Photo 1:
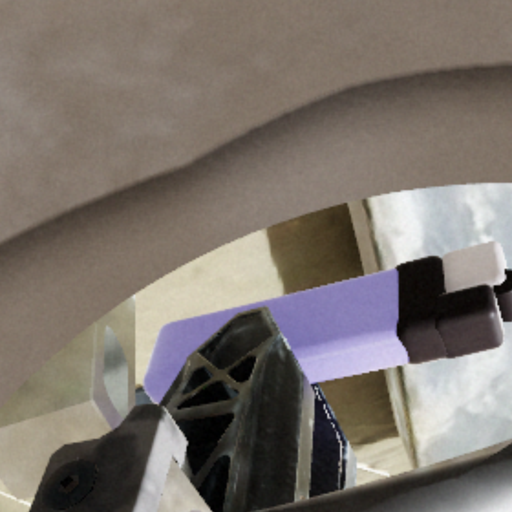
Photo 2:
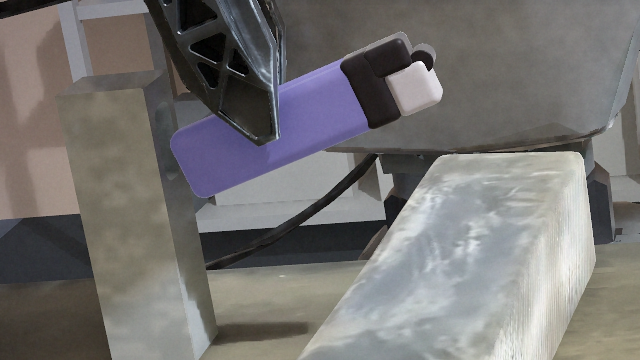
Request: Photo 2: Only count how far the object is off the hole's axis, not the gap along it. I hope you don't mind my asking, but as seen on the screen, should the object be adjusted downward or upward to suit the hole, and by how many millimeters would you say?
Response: Upward, 8.5 mm

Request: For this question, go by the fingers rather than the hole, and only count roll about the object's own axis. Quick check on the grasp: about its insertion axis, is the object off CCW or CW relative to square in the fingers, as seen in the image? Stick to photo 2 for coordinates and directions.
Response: CCW

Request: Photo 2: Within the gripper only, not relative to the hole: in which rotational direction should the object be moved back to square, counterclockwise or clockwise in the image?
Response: Clockwise

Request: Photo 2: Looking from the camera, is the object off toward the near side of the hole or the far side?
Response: Near side

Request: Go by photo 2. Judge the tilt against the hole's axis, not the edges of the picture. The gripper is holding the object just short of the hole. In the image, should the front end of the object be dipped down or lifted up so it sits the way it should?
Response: up
